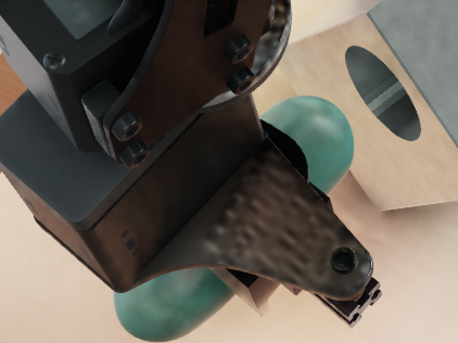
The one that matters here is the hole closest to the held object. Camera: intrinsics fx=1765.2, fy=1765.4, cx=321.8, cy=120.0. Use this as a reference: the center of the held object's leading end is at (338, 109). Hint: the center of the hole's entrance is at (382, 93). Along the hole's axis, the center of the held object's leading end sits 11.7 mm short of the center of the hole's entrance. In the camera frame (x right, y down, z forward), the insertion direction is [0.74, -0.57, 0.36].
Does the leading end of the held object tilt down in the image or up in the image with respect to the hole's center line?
Up

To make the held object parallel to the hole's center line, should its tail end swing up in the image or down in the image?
Up

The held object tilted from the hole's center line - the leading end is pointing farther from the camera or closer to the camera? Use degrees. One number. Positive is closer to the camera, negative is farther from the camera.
+9.8

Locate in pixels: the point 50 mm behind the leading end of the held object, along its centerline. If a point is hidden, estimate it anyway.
(200, 252)

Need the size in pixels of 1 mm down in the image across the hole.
4.0

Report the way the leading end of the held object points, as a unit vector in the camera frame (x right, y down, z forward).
[0.68, -0.70, 0.20]

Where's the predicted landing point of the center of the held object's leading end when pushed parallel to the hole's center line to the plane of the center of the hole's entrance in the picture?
(372, 83)
